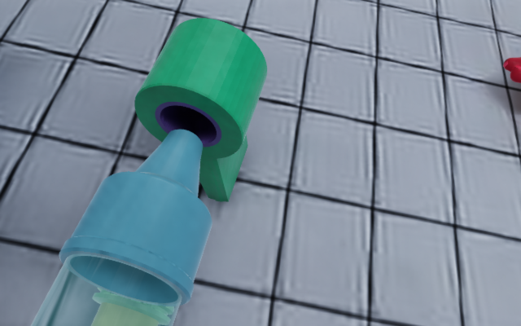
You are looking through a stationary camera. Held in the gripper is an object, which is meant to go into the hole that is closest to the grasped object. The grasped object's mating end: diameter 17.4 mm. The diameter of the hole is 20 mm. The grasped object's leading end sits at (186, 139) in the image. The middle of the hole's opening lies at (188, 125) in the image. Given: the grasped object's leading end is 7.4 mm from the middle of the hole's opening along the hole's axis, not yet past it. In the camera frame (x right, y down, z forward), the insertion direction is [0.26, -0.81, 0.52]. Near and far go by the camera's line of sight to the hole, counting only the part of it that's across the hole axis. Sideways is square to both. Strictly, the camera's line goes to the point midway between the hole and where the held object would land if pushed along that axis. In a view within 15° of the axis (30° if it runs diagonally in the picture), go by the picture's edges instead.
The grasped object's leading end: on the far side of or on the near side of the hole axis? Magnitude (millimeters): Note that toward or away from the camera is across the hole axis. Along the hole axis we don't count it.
near side, 3.9 mm

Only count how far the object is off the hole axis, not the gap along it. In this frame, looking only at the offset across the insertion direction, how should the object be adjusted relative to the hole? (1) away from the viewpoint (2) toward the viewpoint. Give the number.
1

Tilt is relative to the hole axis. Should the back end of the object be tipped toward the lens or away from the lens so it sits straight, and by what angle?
Away from the lens, 3°

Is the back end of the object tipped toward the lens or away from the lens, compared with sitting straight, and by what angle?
Toward the lens, 3°

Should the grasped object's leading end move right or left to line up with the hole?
left

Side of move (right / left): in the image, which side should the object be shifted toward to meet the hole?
Left

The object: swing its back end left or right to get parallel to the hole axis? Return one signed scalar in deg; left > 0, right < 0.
1
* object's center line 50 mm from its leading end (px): (121, 289)
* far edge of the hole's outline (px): (182, 139)
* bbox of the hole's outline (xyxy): [160, 105, 216, 143]
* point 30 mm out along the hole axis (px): (153, 202)
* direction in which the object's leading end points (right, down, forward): [0.23, -0.79, 0.57]
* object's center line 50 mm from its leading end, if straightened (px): (118, 291)
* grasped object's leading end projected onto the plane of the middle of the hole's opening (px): (194, 121)
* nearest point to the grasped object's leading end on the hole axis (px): (180, 143)
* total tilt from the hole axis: 3°
